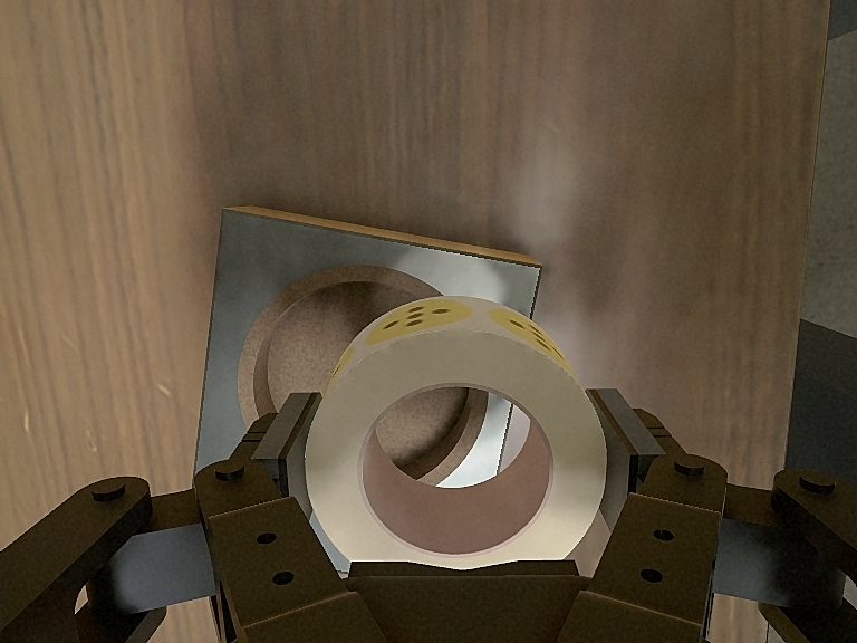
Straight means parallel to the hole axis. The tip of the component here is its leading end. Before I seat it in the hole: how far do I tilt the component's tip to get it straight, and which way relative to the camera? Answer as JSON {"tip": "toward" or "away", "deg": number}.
{"tip": "away", "deg": 5}
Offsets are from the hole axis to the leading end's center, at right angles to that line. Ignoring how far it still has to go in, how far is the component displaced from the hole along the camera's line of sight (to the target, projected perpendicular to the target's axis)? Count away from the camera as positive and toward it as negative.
-9.6 mm
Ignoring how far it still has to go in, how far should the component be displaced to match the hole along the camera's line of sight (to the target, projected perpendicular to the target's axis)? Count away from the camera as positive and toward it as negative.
+9.6 mm
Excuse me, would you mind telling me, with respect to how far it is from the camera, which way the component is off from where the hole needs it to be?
Too near the camera
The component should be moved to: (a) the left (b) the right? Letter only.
a
